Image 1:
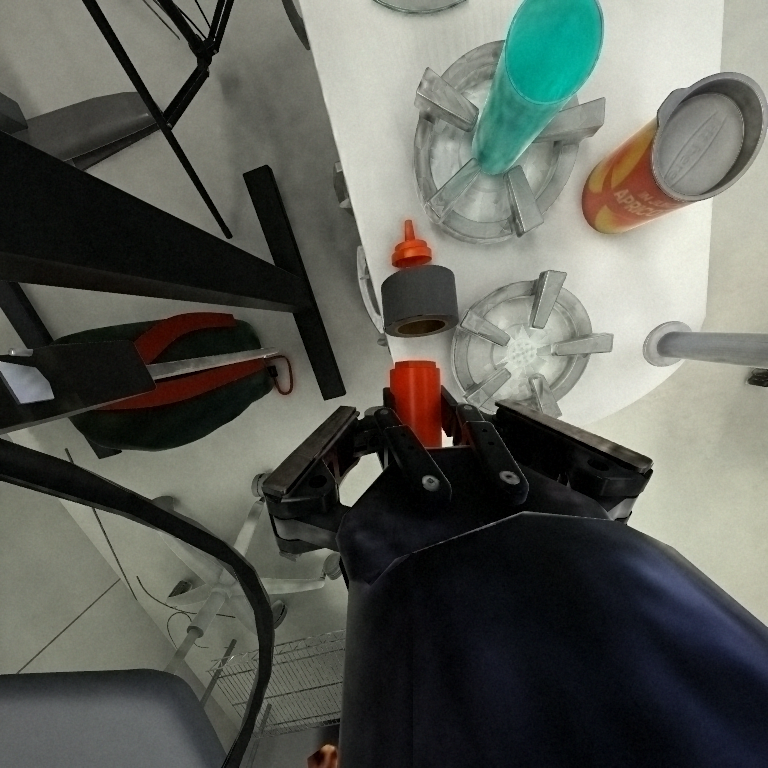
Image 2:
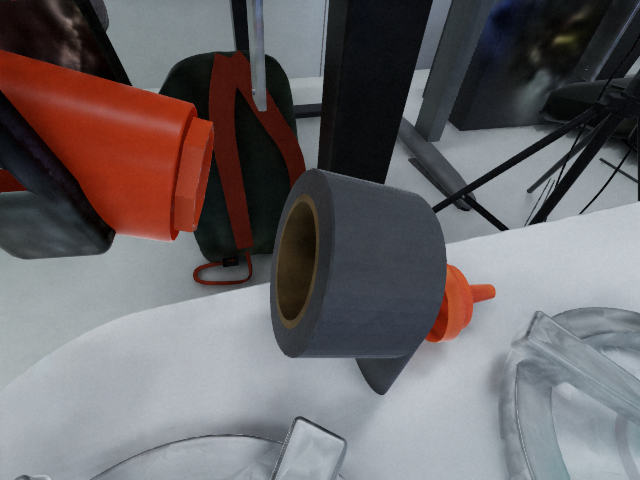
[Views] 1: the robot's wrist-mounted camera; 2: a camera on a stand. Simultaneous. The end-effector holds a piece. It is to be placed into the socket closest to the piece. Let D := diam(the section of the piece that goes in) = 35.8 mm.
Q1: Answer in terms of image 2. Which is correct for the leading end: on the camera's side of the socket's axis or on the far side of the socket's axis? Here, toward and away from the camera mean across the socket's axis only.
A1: Camera's side

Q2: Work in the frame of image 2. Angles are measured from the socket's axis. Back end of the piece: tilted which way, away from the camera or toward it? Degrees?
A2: Away from the camera, 5°

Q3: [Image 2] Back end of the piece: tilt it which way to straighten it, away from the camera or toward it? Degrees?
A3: Toward the camera, 5°

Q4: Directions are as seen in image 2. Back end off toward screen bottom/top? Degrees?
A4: Toward screen top, 2°
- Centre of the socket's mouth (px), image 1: (421, 327)
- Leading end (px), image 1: (414, 362)
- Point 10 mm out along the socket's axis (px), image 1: (422, 340)
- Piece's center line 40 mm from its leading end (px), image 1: (414, 419)
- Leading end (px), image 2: (203, 179)
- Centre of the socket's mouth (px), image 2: (293, 259)
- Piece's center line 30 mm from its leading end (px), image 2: (70, 149)
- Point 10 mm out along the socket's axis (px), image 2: (262, 256)
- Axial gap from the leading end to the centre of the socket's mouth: 29.5 mm
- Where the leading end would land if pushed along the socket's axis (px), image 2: (308, 200)
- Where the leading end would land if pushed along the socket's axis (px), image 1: (410, 322)
